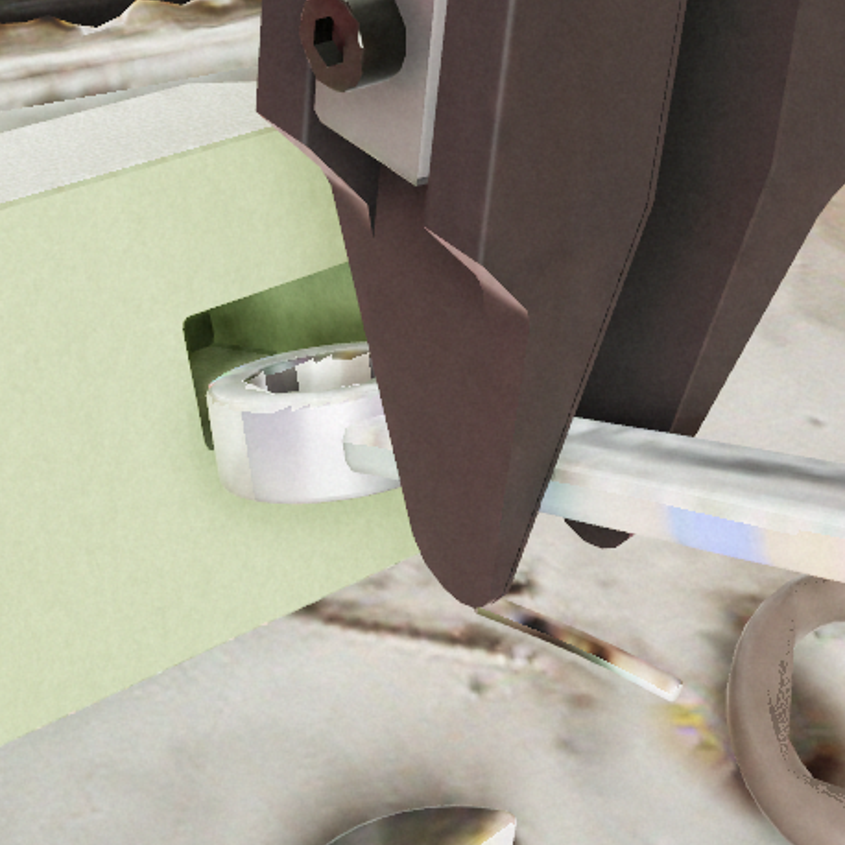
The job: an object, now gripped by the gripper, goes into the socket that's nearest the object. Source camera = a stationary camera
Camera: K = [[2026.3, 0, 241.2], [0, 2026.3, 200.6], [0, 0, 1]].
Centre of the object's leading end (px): (261,405)
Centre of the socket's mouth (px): (300,347)
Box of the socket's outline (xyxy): [180, 247, 411, 453]
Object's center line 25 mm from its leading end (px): (477,445)
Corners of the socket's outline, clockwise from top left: (180,318), (388,247), (411,373), (206,453)
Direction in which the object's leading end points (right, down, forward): [-0.58, -0.03, 0.81]
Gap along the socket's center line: 3.0 mm
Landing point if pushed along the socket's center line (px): (239,401)
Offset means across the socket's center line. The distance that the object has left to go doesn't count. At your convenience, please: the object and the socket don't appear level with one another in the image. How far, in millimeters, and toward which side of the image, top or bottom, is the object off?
Toward the bottom, 5.1 mm
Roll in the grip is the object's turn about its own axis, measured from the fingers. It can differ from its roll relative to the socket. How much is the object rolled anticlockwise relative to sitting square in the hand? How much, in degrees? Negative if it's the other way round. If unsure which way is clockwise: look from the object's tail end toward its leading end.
-3
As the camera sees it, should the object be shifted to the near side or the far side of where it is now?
the far side
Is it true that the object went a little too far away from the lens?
No
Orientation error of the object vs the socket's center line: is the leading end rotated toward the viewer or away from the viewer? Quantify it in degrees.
0°
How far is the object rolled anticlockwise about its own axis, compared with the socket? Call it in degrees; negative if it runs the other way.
-3
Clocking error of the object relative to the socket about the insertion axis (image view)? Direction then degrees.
CW 3 deg
